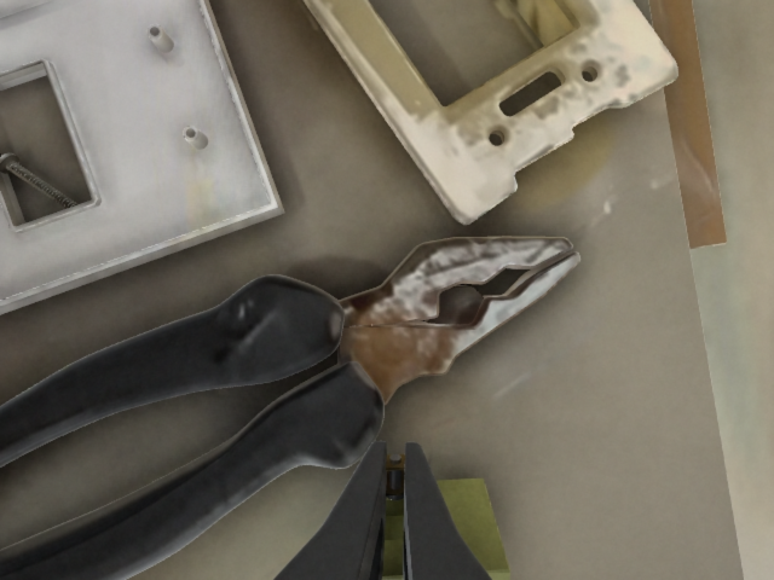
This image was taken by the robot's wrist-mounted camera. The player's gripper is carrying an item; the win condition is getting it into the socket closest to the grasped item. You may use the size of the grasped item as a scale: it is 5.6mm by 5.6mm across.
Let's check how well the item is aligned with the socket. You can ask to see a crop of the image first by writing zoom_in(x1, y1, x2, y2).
zoom_in(320, 410, 480, 570)
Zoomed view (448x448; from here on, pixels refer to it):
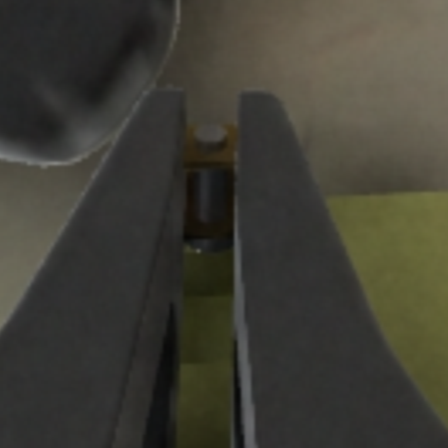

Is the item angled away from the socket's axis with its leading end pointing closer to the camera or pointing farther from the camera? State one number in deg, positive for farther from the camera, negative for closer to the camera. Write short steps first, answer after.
If it were straight, the item would be seen about 40° from end-on
It's seen about 53° from end-on
Its rear end leans 53 - 40 = 13° farther from the camera, so its leading end points closer to the camera
Answer: -13

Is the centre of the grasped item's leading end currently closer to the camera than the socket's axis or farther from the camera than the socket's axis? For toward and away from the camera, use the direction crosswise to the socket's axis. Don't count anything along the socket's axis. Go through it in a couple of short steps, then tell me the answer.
Leading end at [211, 243], socket at [213, 303]
Gap along the axis ≈ 11.5 mm
Pushed straight in, it lands at [212, 336]
Its miss has a component of 32.7 px closer to the camera
Scale that way ≈ 10.14 px/mm
Offset = 32.7 / 10.14 = 3.2 mm
Answer: closer

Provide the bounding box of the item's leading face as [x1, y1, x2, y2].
[181, 224, 241, 263]

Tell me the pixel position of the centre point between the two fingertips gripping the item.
[211, 144]

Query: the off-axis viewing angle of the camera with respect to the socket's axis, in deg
38

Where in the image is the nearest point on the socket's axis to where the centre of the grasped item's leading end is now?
[212, 211]
